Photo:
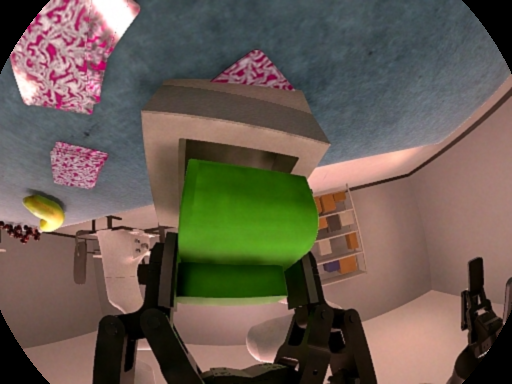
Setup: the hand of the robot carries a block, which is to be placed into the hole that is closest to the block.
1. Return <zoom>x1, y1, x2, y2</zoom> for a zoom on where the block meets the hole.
<zoom>120, 50, 420, 350</zoom>
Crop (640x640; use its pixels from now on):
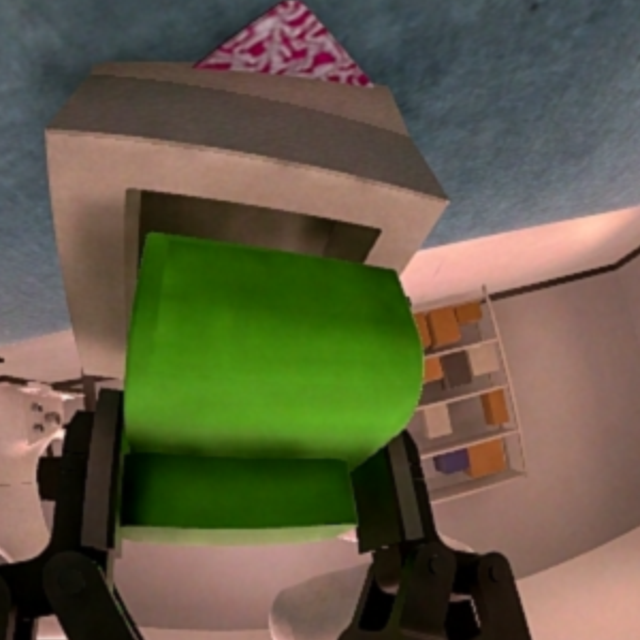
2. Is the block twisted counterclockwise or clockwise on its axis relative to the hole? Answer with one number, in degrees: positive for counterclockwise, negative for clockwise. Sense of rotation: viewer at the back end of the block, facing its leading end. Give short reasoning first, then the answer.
Across its leading end, its midline runs from x=142, y=319 to x=349, y=341
Matched to the hole, that would run from x=142, y=320 to x=350, y=340
So it's rolled about 1° clockwise
Answer: -1
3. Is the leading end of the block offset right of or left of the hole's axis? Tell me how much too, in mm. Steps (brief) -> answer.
Leading end at x=251, y=331, hole at x=234, y=296
Gap along the axis ≈ 10.1 mm
Pushed straight in, it lands at x=250, y=303
Its miss has a component of 15.1 px right
Scale that way ≈ 3.42 px/mm
Offset = 15.1 / 3.42 = 4.4 mm
Answer: right, 4.4 mm
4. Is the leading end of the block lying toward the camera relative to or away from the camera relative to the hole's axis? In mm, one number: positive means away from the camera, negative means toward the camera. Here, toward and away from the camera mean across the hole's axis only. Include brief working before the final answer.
Leading end at x=251, y=331, hole at x=234, y=296
Gap along the axis ≈ 10.1 mm
Pushed straight in, it lands at x=250, y=303
Its miss has a component of 8.1 px away from the camera
Scale that way ≈ 2.18 px/mm
Offset = 8.1 / 2.18 = 3.7 mm
Answer: 3.7
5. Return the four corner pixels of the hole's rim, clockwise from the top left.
x=125, y=187, x=383, y=229, x=304, y=362, x=126, y=346
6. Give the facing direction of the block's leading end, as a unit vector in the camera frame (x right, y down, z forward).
[-0.10, -0.75, 0.65]
